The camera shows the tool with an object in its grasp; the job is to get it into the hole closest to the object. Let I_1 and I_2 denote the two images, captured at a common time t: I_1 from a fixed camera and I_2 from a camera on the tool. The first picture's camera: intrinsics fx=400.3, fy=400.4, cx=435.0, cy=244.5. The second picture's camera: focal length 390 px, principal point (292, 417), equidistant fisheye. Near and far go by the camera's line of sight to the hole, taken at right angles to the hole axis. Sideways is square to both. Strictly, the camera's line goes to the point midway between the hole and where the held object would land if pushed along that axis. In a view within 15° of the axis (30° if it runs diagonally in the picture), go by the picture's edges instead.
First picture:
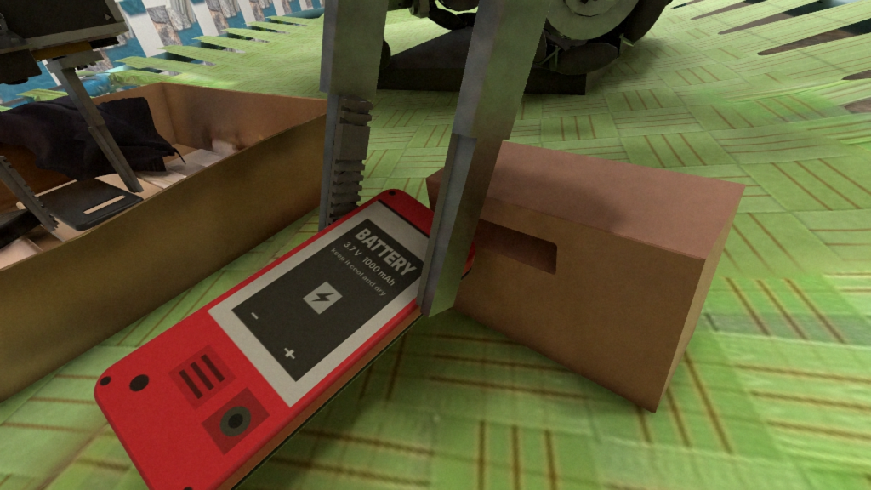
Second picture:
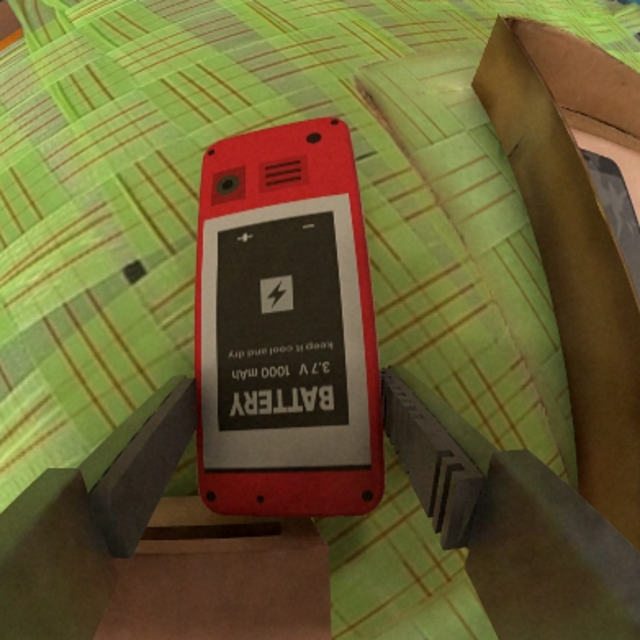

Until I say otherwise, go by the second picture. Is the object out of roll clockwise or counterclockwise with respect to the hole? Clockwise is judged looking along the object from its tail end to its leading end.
Clockwise
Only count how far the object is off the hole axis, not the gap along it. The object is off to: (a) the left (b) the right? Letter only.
b
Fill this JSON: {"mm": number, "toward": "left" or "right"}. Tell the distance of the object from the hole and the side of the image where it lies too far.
{"mm": 26, "toward": "right"}
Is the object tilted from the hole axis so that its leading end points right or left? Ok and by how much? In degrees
Left, 1 degree
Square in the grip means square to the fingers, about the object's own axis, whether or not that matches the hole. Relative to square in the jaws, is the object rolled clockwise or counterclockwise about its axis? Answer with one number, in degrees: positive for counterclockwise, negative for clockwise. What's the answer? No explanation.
-14
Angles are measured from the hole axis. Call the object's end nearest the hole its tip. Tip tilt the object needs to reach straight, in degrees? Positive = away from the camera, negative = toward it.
+3°
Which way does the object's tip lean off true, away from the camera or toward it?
Toward
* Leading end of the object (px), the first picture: (435, 222)
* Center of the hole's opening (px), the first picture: (496, 238)
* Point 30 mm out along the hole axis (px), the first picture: (441, 285)
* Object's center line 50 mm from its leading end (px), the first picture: (333, 300)
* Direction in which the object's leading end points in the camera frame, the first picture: [0.66, -0.54, 0.52]
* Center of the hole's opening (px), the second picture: (188, 532)
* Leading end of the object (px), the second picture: (292, 513)
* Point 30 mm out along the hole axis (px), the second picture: (179, 412)
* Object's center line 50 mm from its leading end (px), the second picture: (283, 314)
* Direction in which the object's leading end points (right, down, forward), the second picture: [0.04, 1.00, -0.06]
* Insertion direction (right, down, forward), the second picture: [0.06, 1.00, -0.01]
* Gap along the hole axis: 4 mm
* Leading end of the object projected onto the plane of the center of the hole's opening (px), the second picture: (293, 527)
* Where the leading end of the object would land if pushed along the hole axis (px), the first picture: (441, 218)
